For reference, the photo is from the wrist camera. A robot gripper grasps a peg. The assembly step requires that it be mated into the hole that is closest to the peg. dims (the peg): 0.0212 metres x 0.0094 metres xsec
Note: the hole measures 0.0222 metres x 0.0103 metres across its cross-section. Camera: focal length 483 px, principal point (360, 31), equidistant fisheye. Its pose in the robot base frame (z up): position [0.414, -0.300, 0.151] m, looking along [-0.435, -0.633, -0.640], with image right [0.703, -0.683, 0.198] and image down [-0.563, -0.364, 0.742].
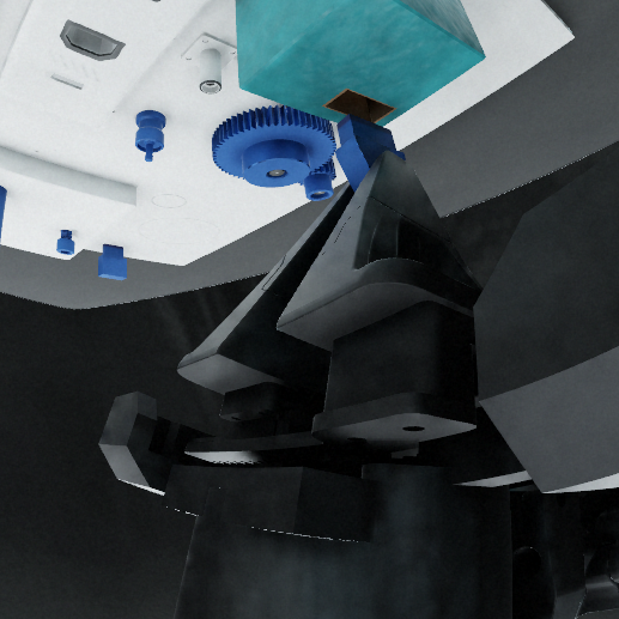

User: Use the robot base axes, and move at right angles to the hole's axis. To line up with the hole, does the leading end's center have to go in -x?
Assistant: no
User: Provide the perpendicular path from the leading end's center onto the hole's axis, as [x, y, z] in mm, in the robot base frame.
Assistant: [2.4, 2.6, 0.0]
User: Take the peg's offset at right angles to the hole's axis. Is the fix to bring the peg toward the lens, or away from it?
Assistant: Toward the lens, 3.5 mm.
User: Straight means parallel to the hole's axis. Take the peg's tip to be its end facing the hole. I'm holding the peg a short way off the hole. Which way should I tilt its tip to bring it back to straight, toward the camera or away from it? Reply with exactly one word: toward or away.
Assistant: toward
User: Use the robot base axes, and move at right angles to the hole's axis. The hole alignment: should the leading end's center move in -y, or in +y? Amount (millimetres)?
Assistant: +y, 2.6 mm
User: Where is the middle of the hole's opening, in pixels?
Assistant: (360, 107)
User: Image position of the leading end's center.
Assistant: (364, 127)
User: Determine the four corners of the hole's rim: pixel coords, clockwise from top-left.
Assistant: (325, 106), (347, 89), (394, 108), (372, 123)
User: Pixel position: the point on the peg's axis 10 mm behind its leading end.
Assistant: (370, 152)
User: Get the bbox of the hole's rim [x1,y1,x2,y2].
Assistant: [325, 89, 394, 123]
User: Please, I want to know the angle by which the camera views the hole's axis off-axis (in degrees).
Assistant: 59°
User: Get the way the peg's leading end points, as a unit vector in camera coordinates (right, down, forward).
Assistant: [-0.18, -0.66, 0.73]
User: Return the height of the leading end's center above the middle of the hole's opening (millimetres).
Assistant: 5.5 mm
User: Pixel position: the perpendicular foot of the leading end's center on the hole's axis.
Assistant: (364, 122)
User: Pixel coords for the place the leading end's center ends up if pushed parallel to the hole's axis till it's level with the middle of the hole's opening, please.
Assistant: (361, 113)
